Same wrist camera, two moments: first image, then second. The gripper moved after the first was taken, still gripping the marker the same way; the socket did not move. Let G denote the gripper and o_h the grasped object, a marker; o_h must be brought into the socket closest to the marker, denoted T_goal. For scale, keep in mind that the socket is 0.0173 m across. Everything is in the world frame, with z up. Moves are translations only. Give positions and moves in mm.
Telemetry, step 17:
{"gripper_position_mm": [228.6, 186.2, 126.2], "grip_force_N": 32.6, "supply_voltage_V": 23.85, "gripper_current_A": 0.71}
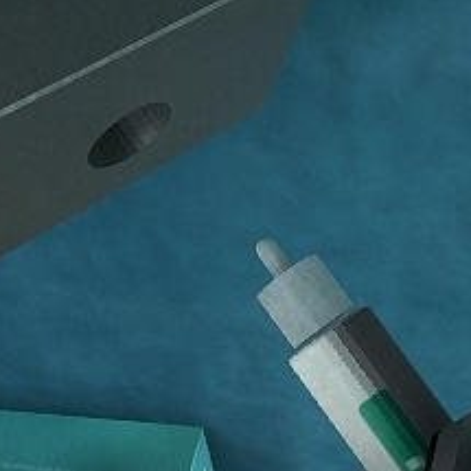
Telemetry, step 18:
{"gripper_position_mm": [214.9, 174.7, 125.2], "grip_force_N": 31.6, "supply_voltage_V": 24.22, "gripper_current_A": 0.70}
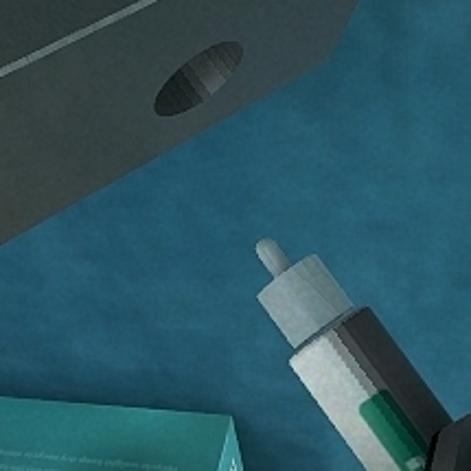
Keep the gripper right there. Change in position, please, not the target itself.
[0.0, 0.0, 0.0]
